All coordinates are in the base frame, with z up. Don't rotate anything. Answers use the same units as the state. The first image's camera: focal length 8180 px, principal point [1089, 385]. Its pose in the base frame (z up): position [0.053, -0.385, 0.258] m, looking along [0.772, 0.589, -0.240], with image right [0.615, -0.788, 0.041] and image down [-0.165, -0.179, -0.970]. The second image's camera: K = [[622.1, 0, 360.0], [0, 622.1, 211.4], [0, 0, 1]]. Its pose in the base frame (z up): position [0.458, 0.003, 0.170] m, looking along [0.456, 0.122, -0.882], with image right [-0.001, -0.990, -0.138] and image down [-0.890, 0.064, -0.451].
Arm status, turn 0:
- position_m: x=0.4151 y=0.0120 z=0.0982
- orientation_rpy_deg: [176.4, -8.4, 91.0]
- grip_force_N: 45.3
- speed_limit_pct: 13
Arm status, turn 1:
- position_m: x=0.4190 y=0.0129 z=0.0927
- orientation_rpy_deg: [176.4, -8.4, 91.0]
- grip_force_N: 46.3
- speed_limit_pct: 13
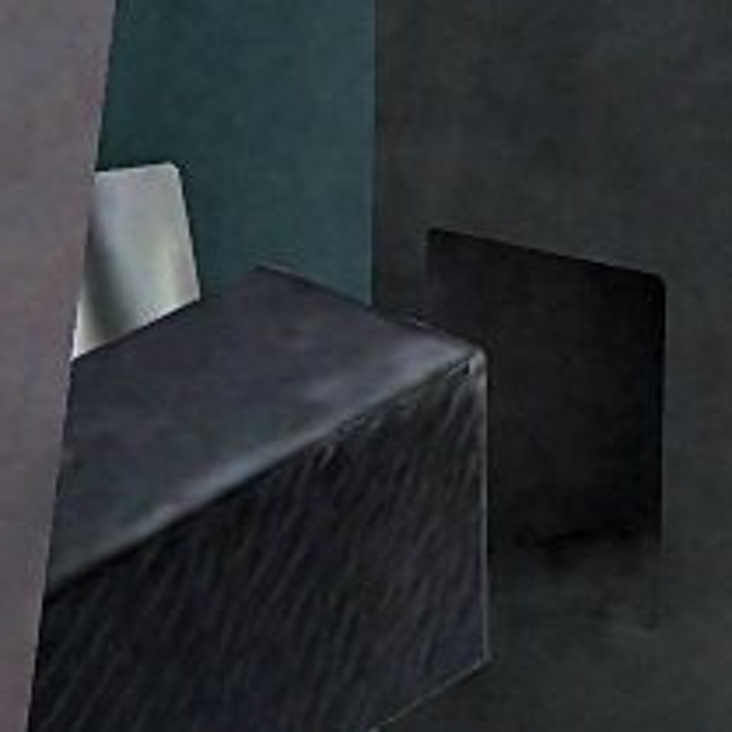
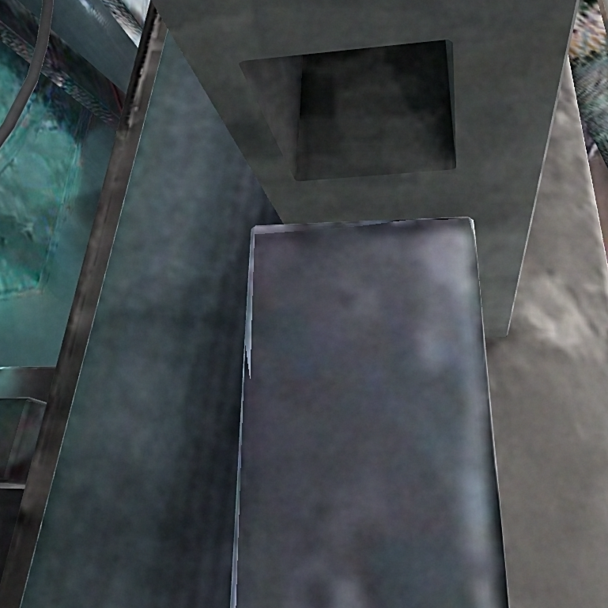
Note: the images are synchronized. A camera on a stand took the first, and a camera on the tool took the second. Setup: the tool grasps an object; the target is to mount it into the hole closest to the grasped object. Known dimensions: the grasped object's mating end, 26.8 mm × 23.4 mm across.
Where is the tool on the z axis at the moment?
0.0927
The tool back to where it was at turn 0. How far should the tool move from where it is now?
x=-0.0039 y=-0.0009 z=0.0055
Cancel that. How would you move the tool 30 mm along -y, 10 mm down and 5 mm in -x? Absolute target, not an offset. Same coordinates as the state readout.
x=0.4140 y=-0.0171 z=0.0827
